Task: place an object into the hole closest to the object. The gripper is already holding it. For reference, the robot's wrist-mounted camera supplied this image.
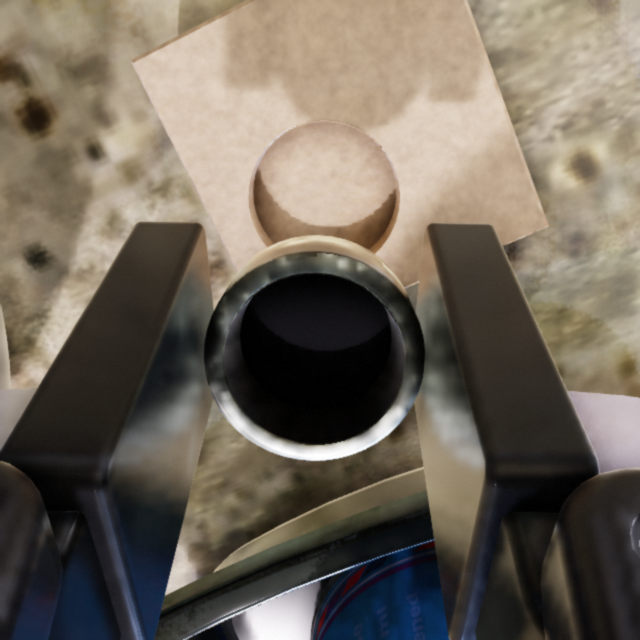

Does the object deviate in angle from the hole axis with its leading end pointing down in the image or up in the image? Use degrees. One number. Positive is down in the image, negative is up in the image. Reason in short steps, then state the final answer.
Leading end at (316, 331)
10 mm back along its center line: (314, 359)
If it were straight, that would be at (313, 360)
The difference has a component of 0.4 px up in the image
At about 8.68 px/mm, that's 0.4 / 8.68 = 0.0 mm
Its rear end leans asin(0.0 / 10) = 0° that way
Final answer: 0
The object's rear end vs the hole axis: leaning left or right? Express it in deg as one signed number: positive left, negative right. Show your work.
Leading end at (316, 331)
10 mm back along its center line: (314, 359)
If it were straight, that would be at (313, 360)
The difference has a component of 0.7 px right
At about 9.25 px/mm, that's 0.7 / 9.25 = 0.1 mm
Its rear end leans asin(0.1 / 10) = 1° that way, so its leading end points left
Final answer: -1
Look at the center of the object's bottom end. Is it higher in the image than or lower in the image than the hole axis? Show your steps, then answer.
Leading end at (316, 331), hole at (324, 199)
Gap along the axis ≈ 31.6 mm
Pushed straight in, it lands at (321, 273)
Its miss has a component of 73.7 px down in the image
Scale that way ≈ 6.0 px/mm
Offset = 73.7 / 6.0 = 12.3 mm
Final answer: Lower
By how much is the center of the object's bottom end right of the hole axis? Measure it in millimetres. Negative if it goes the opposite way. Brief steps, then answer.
Leading end at (316, 331), hole at (324, 199)
Gap along the axis ≈ 31.6 mm
Pushed straight in, it lands at (321, 273)
Its miss has a component of 2.6 px left
Scale that way ≈ 6.05 px/mm
Offset = 2.6 / 6.05 = 0.4 mm
Final answer: -0.4
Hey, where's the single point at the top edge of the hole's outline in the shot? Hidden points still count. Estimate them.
(324, 120)
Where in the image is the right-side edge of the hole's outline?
(400, 199)
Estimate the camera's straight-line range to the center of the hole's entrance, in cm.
11.0 cm
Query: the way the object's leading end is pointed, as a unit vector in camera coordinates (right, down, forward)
[0.01, -0.29, 0.96]
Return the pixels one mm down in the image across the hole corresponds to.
6.2
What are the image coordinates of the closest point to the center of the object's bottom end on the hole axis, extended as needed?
(319, 231)
